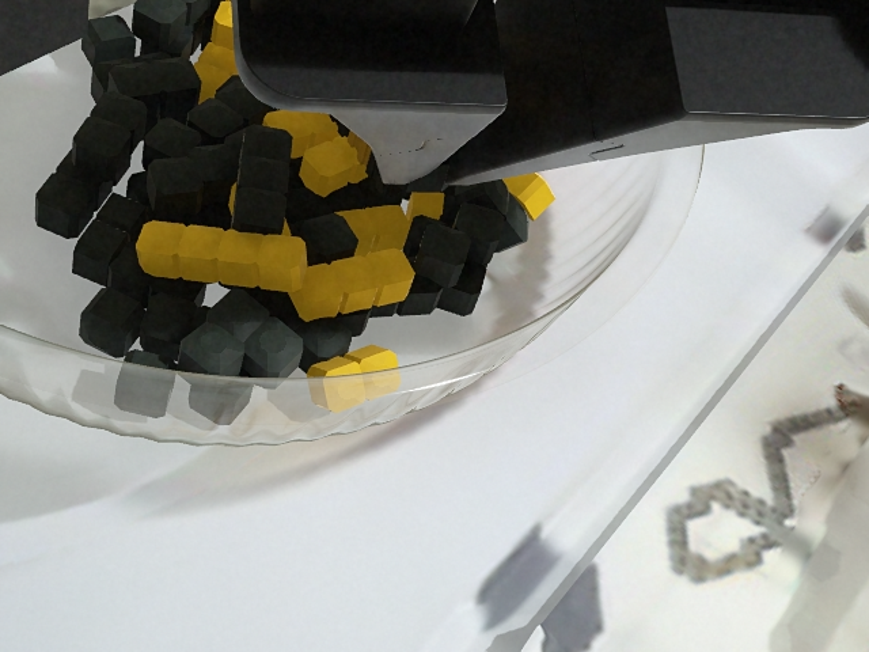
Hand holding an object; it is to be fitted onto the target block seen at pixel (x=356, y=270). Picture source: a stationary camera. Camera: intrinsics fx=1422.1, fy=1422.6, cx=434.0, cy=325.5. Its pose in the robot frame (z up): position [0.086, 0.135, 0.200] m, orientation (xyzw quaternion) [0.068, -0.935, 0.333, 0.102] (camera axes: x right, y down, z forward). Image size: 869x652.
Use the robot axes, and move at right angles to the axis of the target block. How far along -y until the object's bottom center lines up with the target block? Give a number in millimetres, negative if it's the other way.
-4

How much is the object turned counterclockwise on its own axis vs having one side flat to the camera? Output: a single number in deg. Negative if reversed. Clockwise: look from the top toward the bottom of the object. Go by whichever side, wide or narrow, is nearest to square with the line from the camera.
22.1

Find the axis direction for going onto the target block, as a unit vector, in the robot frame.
[0.00, 0.00, -1.00]

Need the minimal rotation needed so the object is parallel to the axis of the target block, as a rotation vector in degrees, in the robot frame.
[1, -1, 0]

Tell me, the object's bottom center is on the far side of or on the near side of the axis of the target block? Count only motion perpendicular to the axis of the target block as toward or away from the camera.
far side

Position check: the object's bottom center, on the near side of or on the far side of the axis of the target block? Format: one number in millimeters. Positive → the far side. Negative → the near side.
5

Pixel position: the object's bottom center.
(419, 173)

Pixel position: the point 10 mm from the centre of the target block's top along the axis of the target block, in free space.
(367, 232)

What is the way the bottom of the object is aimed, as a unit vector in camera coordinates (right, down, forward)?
[-0.21, 0.60, 0.77]

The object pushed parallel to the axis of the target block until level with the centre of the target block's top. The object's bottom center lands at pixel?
(390, 260)
